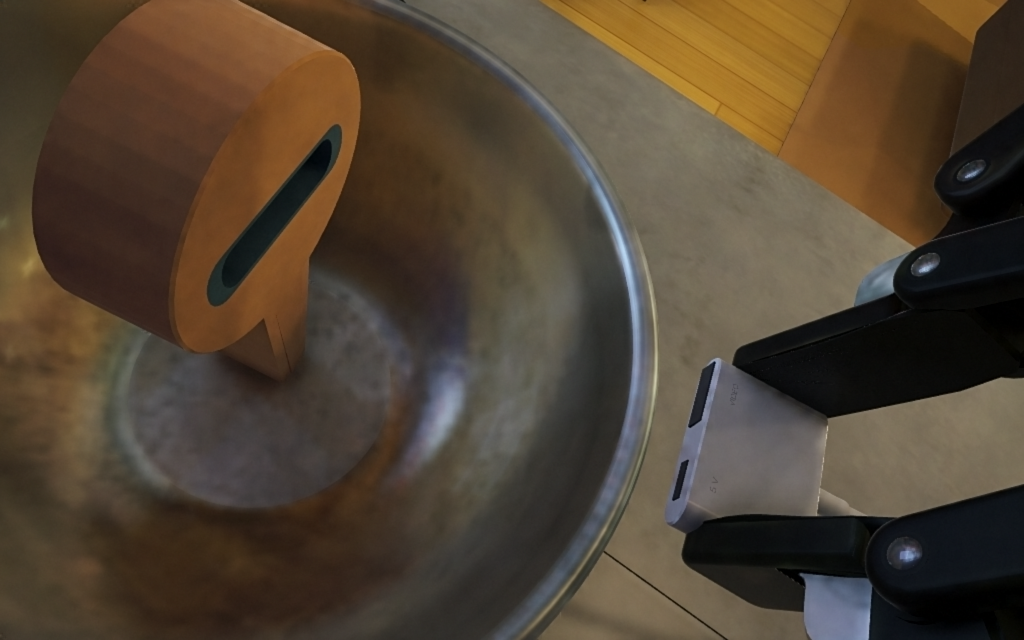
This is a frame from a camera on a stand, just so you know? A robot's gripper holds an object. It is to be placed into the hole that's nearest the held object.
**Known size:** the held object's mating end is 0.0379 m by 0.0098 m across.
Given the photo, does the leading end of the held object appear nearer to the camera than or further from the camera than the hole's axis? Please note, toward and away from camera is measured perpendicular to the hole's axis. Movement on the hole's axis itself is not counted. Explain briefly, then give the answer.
Leading end at [689, 433], hole at [281, 210]
Gap along the axis ≈ 94.2 mm
Pushed straight in, it lands at [260, 217]
Its miss has a component of 15.4 px nearer to the camera
Scale that way ≈ 1.9 px/mm
Offset = 15.4 / 1.9 = 8.1 mm
So: Nearer
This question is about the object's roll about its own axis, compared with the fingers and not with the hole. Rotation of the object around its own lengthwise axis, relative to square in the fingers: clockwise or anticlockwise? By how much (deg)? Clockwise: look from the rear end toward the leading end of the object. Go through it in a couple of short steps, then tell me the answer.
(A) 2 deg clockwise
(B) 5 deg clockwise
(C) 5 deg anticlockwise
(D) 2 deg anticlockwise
Across its leading end, its midline runs from [666, 522] to [709, 357]
Square in the fingers, that would run from [664, 523] to [711, 356]
So it's rolled about 2° clockwise
So: A
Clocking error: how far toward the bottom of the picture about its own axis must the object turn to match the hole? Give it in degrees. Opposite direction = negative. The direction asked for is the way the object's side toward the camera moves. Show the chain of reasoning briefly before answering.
Across its leading end, its midline runs from [666, 522] to [709, 357]
Matched to the hole, that would run from [665, 523] to [710, 357]
So it's rolled about 1° toward the top of the picture
So: 1
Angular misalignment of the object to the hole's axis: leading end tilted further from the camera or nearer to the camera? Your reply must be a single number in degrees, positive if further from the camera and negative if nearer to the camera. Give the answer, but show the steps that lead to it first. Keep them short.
If it were straight, the object would be seen about 110° from end-on
It's seen about 109° from end-on
Its rear end leans 110 - 109 = 1° nearer to the camera, so its leading end points further from the camera
So: 1
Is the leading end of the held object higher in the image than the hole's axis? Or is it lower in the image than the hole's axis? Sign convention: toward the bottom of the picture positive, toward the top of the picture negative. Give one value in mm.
3.1
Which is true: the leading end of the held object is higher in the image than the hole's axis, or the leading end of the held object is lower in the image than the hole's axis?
Lower
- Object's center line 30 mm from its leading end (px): [824, 500]
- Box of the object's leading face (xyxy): [660, 356, 715, 522]
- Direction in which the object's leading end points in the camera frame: [-0.90, -0.44, -0.01]
